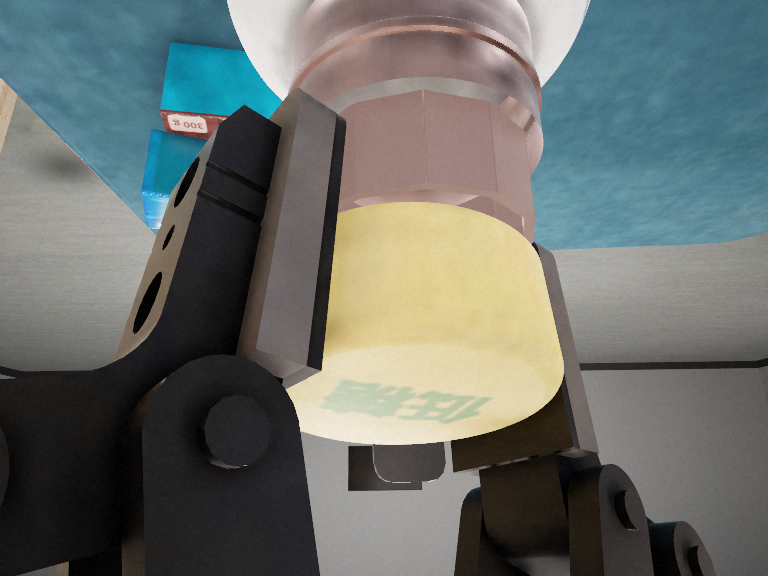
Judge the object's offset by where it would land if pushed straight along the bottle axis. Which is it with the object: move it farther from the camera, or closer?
Move it closer to the camera, 2 mm.

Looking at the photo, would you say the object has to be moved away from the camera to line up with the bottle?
No

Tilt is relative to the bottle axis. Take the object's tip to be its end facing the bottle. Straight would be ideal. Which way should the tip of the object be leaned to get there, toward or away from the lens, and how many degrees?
Toward the lens, 14°

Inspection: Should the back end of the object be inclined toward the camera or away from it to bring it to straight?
The back end should be inclined 14° away from the camera.

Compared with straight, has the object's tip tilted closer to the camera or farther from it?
Farther from the camera.

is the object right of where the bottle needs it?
no

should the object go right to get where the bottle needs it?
yes
